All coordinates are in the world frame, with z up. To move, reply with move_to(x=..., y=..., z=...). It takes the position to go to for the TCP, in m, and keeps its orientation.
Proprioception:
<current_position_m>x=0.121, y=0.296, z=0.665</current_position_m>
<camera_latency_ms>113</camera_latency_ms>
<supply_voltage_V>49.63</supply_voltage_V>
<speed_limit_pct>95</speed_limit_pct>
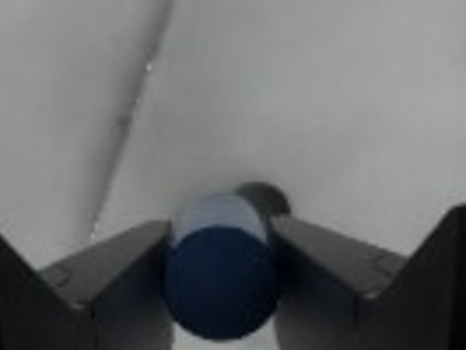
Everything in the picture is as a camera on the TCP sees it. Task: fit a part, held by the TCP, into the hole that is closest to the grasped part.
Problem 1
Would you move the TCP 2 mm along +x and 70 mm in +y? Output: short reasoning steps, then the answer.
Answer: Now at x=0.121, y=0.296, z=0.665
Move by x=0.002, y=0.070, z=0.000
x: 0.121 + 0.002 = 0.123
y: 0.296 + 0.070 = 0.366
z: 0.665 + 0.000 = 0.665
Answer: move_to(x=0.123, y=0.366, z=0.665)
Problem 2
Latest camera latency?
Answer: 113 ms
